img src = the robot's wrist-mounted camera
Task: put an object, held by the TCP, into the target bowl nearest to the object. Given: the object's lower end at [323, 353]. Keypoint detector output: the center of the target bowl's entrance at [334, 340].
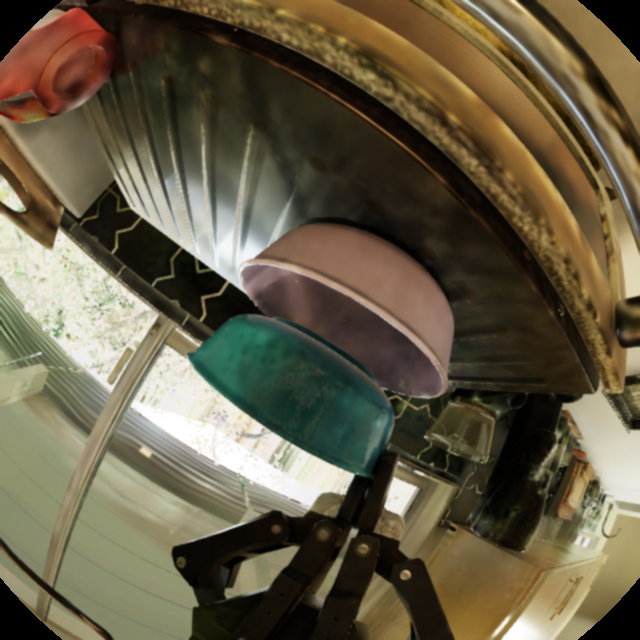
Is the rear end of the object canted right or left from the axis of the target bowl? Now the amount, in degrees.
1° left
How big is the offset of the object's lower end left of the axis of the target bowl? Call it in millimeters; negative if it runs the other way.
1.8
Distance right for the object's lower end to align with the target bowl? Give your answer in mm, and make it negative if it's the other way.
1.8
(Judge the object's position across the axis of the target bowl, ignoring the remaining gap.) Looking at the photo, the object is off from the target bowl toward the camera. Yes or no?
No
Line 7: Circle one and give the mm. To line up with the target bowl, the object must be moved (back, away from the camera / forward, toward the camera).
Forward, toward the camera, 14.8 mm
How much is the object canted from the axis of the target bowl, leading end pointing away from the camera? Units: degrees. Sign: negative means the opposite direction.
-1
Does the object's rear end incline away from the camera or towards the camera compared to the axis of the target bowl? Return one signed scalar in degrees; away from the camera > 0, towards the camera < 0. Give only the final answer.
1
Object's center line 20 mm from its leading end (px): [303, 384]
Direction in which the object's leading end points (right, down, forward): [0.53, -0.81, 0.27]
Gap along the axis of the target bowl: 5.6 mm
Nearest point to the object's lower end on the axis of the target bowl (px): [329, 350]
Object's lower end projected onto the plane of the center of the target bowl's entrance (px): [328, 344]
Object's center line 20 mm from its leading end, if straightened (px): [304, 384]
